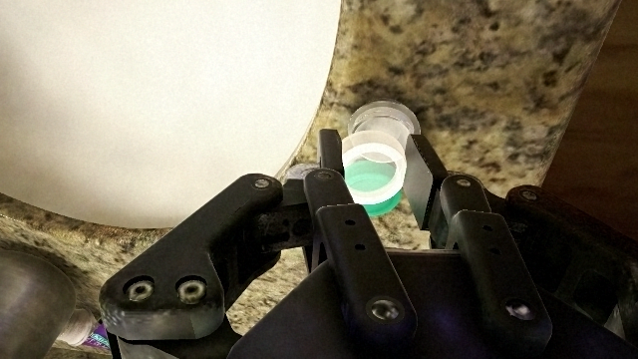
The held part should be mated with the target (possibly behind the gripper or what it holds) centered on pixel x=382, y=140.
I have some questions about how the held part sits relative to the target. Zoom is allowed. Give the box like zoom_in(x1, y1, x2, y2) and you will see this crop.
zoom_in(310, 90, 450, 230)
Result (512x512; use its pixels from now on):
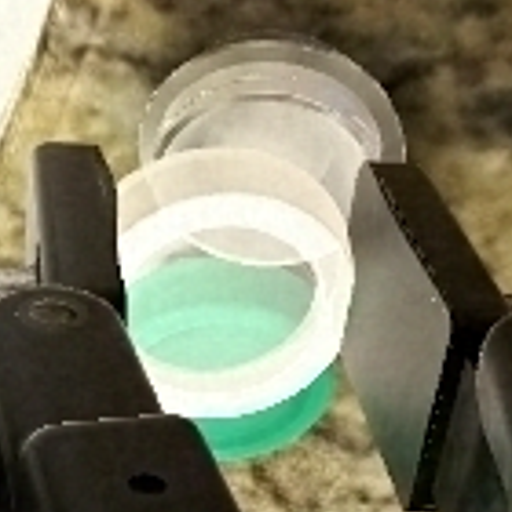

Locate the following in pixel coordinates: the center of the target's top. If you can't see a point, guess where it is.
(264, 184)

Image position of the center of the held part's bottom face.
(209, 269)

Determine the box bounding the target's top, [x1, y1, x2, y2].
[151, 93, 381, 268]

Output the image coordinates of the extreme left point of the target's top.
(150, 174)

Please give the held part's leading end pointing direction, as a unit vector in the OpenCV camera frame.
[-0.03, -0.57, 0.82]

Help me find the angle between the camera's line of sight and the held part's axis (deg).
33°

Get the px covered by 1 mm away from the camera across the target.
6.4

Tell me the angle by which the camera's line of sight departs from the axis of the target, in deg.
40°

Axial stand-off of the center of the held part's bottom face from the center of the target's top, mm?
14 mm

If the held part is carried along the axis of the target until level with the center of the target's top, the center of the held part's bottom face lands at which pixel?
(219, 189)

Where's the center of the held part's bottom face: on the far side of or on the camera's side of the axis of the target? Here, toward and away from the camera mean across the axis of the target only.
Far side

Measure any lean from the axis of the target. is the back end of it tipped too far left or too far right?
right

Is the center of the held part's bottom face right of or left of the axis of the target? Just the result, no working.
Left

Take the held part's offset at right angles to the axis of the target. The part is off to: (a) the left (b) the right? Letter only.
a

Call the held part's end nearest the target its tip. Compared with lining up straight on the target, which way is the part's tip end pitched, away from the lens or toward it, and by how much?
Away from the lens, 11°

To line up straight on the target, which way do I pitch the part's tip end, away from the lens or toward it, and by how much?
Toward the lens, 11°
